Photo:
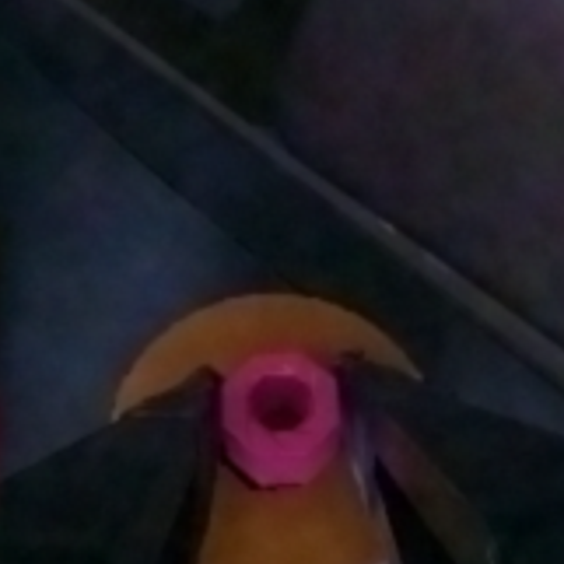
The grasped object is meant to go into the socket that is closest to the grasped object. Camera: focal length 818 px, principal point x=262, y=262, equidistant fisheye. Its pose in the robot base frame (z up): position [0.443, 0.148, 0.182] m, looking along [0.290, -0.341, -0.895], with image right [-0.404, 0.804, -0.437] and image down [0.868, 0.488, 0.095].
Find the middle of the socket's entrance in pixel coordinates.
x=272, y=436
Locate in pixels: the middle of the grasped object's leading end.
x=281, y=435
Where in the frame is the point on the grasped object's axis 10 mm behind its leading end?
x=280, y=410
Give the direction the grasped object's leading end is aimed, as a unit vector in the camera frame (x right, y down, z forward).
[0.03, 0.62, 0.79]
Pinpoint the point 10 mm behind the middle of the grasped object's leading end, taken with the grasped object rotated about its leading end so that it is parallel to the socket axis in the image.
x=281, y=415
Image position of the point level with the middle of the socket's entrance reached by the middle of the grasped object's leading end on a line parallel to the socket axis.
x=281, y=441
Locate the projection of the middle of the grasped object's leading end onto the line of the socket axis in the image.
x=271, y=430
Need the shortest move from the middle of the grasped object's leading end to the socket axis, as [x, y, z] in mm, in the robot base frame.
[0.2, -2.1, 0.2]
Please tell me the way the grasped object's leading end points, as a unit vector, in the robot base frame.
[0.75, 0.06, -0.66]
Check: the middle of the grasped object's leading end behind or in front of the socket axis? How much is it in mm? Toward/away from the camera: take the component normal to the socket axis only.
1.0 mm in front
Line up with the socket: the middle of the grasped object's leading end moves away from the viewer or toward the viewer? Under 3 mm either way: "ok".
ok
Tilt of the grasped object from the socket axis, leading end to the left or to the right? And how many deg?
0°
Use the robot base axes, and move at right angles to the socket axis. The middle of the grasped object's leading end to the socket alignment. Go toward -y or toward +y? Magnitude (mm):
2.1 mm -y
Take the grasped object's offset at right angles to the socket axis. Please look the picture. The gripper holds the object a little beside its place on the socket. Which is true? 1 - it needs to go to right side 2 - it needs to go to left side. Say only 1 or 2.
2
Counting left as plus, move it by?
1.8 mm
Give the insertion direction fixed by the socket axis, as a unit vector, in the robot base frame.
[0.70, 0.00, -0.71]
